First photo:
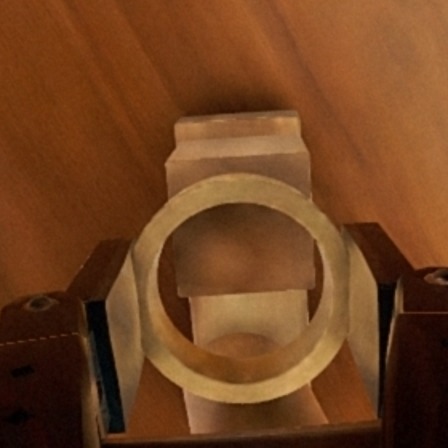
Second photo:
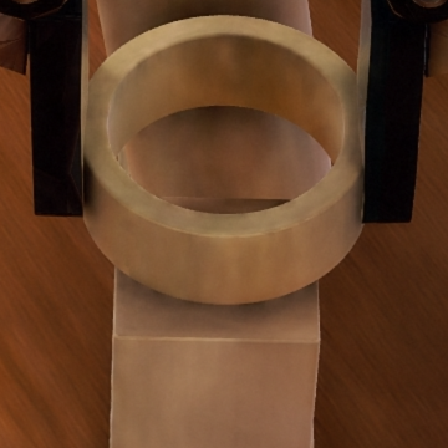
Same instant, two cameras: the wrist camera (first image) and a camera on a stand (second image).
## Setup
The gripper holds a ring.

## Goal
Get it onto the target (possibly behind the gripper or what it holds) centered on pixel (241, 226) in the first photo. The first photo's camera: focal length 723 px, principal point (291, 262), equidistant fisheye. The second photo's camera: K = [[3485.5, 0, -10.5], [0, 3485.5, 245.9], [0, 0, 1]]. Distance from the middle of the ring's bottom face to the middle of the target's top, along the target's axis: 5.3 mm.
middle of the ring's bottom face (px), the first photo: (240, 277)
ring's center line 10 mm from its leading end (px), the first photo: (240, 288)
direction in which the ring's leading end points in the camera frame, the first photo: [-0.07, -0.18, 0.98]
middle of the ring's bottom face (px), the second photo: (223, 194)
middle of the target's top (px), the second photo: (216, 265)
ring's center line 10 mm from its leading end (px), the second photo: (224, 147)
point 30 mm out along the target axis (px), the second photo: (225, 102)
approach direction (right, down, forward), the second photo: [0.01, 0.72, 0.69]
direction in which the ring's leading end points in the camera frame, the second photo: [0.03, 0.64, 0.77]
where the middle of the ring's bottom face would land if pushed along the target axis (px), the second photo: (222, 222)
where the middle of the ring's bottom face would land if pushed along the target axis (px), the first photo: (240, 269)
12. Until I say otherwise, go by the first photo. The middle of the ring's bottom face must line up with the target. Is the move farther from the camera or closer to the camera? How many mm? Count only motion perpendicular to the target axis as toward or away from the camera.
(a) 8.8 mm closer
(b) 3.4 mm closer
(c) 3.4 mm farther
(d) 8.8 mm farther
a
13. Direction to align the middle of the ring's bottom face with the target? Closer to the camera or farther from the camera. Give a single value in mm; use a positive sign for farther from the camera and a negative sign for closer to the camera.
-8.8
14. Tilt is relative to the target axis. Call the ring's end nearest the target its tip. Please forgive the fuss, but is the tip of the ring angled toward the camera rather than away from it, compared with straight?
No
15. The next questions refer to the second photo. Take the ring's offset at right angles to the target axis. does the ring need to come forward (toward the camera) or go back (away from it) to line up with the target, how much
forward, 8.8 mm
